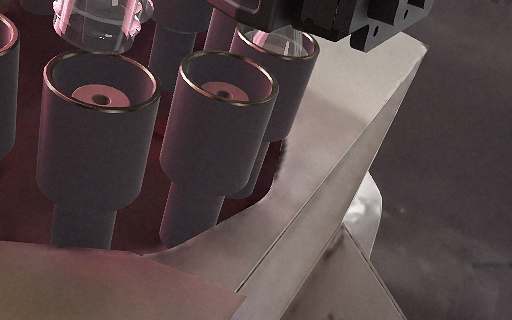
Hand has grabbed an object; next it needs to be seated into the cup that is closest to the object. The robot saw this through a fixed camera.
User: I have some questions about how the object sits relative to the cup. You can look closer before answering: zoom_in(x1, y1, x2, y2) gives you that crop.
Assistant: zoom_in(0, 0, 260, 260)
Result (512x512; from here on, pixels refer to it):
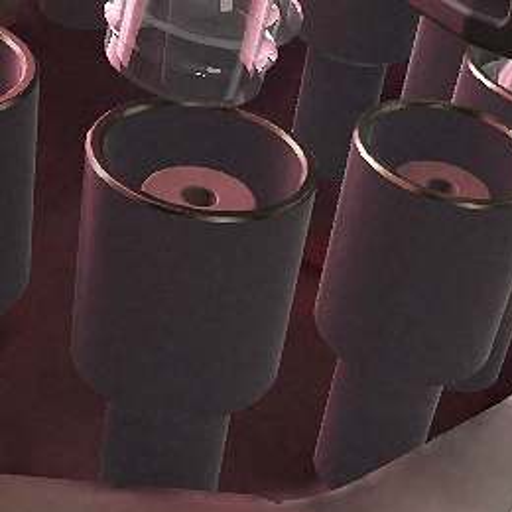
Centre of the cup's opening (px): [206, 152]
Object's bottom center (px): [185, 62]
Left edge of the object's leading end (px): [104, 41]
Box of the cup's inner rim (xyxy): [102, 101, 304, 208]
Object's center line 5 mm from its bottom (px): [191, 36]
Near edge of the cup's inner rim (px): [199, 207]
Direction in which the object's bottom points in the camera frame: [-0.36, 0.74, 0.57]
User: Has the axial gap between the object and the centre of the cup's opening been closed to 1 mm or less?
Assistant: No
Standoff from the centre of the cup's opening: 16.6 mm
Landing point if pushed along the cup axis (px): [174, 150]
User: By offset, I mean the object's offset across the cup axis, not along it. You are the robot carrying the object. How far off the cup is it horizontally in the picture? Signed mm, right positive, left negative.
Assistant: -5.3 mm
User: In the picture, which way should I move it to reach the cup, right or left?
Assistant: right
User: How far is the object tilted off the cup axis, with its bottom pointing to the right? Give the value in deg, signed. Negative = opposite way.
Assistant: -5.8
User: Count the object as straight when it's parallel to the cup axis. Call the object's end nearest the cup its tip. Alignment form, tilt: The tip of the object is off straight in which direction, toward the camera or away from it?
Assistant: The tip is off straight by 1.8° away from the camera.
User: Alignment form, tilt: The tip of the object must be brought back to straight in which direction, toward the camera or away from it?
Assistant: The tip must be brought back 1.8° toward the camera.
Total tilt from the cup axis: 6.0°
